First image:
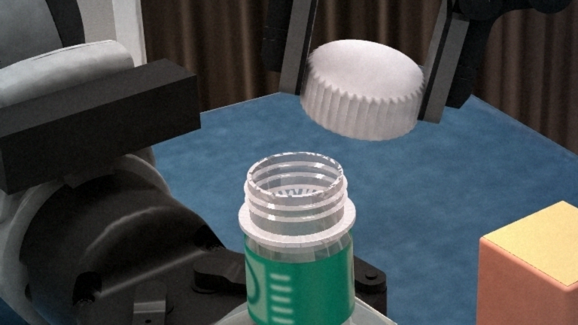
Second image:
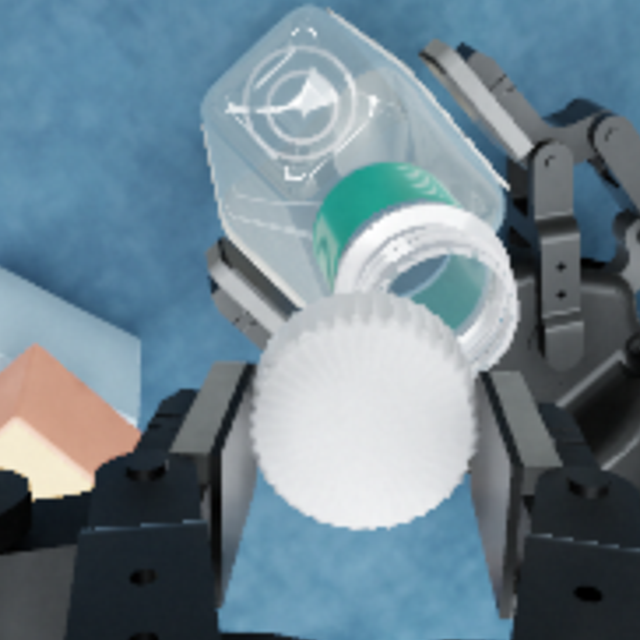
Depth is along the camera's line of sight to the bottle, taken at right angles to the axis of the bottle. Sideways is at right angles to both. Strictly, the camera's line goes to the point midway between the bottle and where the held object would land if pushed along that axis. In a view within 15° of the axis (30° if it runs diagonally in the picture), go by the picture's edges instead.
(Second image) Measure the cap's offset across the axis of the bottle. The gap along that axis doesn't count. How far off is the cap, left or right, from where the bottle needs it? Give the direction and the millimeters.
19 mm left

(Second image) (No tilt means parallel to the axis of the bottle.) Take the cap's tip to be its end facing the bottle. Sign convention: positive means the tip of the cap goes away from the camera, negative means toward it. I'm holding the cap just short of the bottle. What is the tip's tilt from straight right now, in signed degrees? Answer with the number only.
11

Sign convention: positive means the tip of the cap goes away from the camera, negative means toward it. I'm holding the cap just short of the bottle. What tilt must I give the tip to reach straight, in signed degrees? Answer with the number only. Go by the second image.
-11

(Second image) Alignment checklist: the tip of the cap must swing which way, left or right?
left
